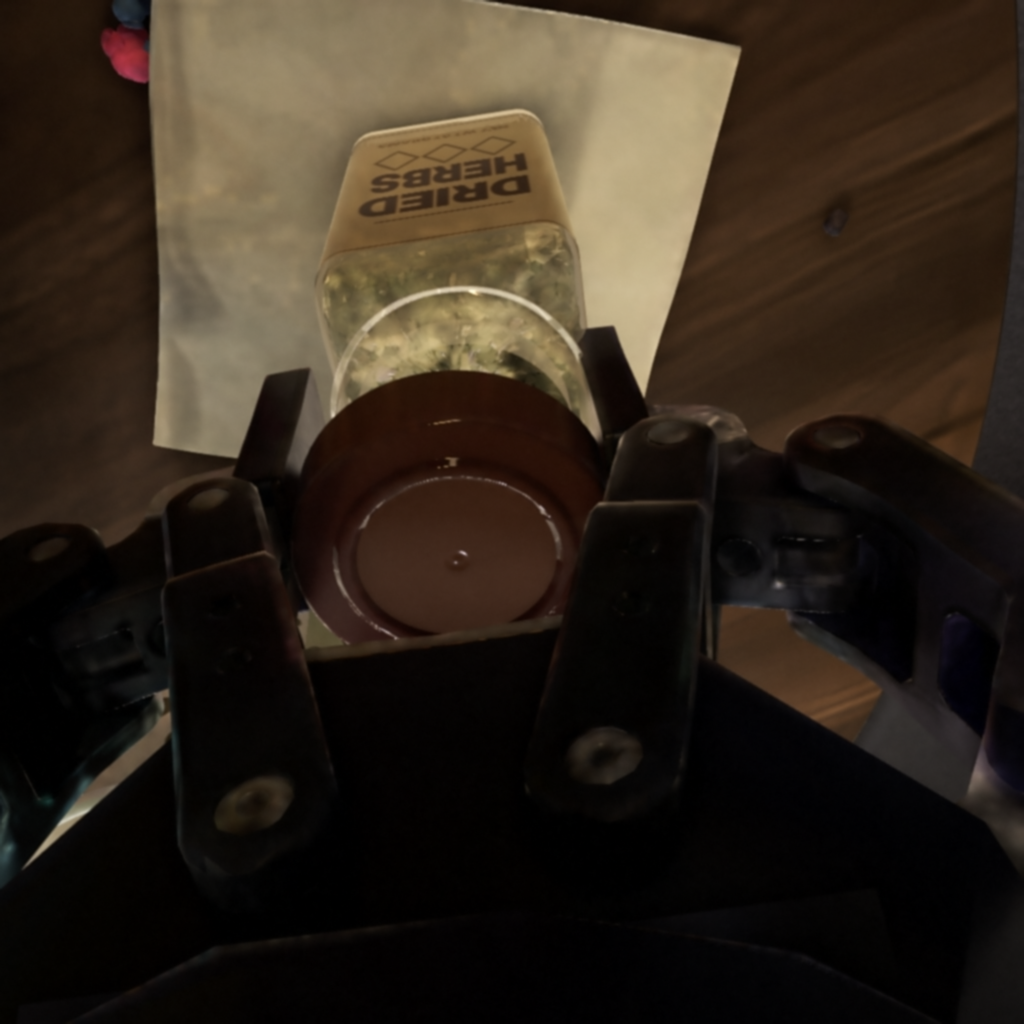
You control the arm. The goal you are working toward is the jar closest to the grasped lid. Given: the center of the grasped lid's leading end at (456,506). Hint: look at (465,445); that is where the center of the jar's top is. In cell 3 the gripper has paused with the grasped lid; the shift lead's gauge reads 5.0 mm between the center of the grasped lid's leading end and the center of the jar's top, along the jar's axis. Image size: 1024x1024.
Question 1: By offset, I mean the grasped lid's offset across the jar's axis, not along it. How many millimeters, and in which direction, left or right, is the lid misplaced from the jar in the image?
1.5 mm, left
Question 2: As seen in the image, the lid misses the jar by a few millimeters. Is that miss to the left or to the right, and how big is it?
To the left, 1.5 mm
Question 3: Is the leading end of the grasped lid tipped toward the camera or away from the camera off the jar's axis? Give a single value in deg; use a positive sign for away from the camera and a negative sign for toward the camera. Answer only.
-2
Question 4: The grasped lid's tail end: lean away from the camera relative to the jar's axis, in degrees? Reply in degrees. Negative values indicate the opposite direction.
2
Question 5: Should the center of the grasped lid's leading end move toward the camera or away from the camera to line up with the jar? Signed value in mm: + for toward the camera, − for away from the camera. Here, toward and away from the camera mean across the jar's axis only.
7.3
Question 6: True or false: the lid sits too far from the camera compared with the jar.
True
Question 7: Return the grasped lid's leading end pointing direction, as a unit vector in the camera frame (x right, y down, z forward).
[-0.06, -0.59, 0.80]
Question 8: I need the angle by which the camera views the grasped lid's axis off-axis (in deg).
36°
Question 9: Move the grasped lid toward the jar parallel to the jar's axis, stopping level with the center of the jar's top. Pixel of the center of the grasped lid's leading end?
(455,487)
